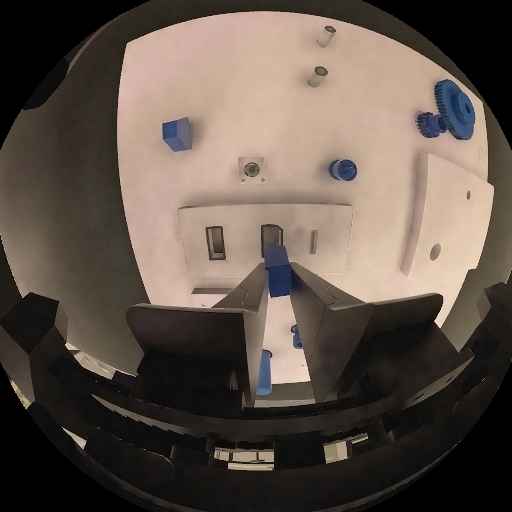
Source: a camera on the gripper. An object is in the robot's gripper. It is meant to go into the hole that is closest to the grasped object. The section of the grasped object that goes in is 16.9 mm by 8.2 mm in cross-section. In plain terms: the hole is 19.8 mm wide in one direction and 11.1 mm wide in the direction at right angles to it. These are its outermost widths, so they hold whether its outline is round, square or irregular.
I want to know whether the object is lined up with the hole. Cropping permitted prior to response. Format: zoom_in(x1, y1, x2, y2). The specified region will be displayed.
zoom_in(240, 210, 340, 310)
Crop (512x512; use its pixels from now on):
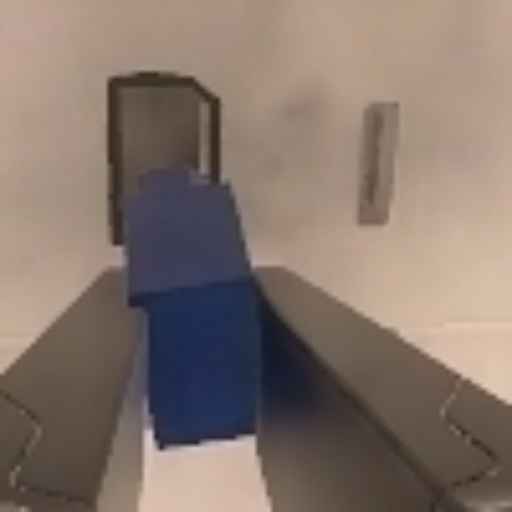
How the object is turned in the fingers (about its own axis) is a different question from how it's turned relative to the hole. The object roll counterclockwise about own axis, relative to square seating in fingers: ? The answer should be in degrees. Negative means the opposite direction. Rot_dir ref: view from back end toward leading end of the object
9.0
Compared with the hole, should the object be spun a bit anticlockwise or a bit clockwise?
clockwise
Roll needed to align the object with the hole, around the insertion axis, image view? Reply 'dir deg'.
cw 8.5
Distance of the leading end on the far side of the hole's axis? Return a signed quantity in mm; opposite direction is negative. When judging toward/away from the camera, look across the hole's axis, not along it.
6.0
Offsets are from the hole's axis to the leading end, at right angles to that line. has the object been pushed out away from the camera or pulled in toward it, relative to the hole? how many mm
pushed out away from the camera, 6.0 mm
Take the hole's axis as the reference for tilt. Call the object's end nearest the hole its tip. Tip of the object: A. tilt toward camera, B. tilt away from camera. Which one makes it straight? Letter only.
B
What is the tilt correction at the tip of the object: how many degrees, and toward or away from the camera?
8.7° away from the camera
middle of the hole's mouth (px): [164, 161]
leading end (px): [181, 227]
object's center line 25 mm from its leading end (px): [202, 361]
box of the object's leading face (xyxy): [138, 165, 218, 286]
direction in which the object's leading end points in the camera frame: [0.00, -0.55, 0.84]
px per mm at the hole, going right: 7.9
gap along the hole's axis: 7.2 mm
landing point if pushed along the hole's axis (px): [177, 204]
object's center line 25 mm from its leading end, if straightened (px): [200, 330]
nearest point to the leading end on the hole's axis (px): [168, 182]
